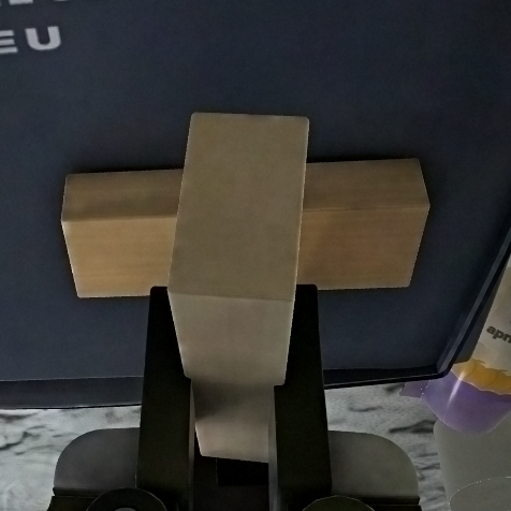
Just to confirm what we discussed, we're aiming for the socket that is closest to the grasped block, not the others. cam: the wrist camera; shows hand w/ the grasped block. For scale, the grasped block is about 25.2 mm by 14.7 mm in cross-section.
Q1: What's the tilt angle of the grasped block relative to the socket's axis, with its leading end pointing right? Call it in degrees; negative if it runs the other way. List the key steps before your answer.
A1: Leading end at (243, 399)
50 mm back along its center line: (241, 292)
If it were straight, that would be at (243, 221)
The difference has a component of 0.7 px left
At about 6.68 px/mm, that's 0.7 / 6.68 = 0.1 mm
Its back end leans asin(0.1 / 50) = 0° that way
Answer: 0
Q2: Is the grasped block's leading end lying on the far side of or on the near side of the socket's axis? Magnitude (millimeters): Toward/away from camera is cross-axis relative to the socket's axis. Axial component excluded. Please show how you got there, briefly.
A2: Leading end at (243, 399), socket at (253, 428)
Gap along the axis ≈ 6.1 mm
Pushed straight in, it lands at (243, 416)
Its miss has a component of 12.6 px to the far side
Scale that way ≈ 4.11 px/mm
Offset = 12.6 / 4.11 = 3.1 mm
Answer: far side, 3.1 mm
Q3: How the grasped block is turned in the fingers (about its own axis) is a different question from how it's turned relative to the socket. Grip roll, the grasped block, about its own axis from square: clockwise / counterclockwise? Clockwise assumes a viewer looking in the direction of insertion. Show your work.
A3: Across its leading end, its midline runs from (207, 396) to (279, 403)
Square in the fingers, that would run from (206, 399) to (279, 400)
So it's rolled about 5° clockwise
Answer: clockwise
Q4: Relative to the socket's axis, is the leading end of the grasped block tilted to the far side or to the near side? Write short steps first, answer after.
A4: If it were straight, the grasped block would be seen about 33° from end-on
It's seen about 18° from end-on
Its back end leans 33 - 18 = 15° to the near side, so its leading end points to the far side
Answer: far side
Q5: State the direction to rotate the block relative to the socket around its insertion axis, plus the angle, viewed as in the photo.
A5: counterclockwise, 7°
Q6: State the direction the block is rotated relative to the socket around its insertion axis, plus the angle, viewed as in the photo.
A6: clockwise, 7°
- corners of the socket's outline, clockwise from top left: (214, 378), (286, 376), (295, 484), (216, 485)
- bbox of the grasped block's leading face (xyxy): [200, 339, 284, 464]
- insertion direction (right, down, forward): [0.09, 0.59, 0.80]
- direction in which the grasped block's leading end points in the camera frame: [0.11, 0.36, 0.93]
